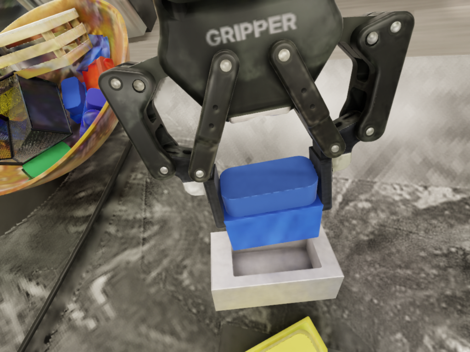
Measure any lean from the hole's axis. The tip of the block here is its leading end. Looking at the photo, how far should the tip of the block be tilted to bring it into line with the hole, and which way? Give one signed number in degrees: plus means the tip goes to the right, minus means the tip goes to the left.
-5°
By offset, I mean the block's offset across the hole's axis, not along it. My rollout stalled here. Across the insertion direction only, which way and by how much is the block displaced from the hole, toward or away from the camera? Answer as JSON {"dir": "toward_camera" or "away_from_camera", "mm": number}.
{"dir": "away_from_camera", "mm": 10.7}
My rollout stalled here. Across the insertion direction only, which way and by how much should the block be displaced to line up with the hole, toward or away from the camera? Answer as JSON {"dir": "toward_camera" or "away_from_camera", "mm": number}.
{"dir": "toward_camera", "mm": 10.7}
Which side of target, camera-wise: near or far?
Far.
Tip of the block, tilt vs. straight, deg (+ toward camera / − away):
-8°
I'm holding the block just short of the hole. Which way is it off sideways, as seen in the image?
Left.
